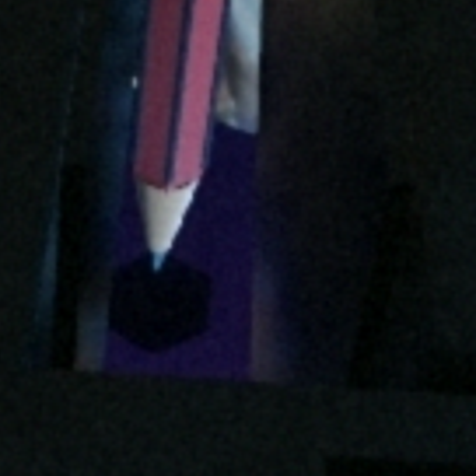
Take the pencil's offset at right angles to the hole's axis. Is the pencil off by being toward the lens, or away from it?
Toward the lens, 0.8 mm.

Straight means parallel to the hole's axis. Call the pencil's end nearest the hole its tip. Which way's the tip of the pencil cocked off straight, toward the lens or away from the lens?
Away

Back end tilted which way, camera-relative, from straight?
Toward the camera.

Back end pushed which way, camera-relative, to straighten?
Away from the camera.
